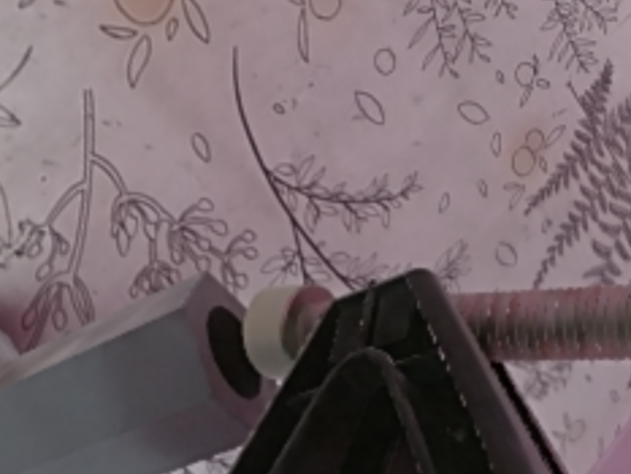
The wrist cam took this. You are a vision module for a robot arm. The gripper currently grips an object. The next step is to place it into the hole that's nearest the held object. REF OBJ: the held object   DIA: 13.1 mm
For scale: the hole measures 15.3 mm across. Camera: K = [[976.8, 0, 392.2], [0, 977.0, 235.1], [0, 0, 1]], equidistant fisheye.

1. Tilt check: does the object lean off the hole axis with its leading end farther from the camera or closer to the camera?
Farther

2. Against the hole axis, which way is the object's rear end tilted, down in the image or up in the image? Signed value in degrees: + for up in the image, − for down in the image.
-15

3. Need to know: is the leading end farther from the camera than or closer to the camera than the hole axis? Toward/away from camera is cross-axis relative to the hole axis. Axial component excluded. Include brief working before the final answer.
Leading end at (273, 332), hole at (235, 352)
Gap along the axis ≈ 10.7 mm
Pushed straight in, it lands at (210, 358)
Its miss has a component of 25.0 px closer to the camera
Scale that way ≈ 2.86 px/mm
Offset = 25.0 / 2.86 = 8.7 mm
So: Closer
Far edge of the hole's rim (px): (253, 344)
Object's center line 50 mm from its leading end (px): (602, 322)
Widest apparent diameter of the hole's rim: 101 px
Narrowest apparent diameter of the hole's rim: 41 px
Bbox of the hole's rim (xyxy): [206, 305, 261, 399]
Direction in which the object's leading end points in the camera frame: [-0.79, 0.08, 0.60]
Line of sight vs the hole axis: 66°
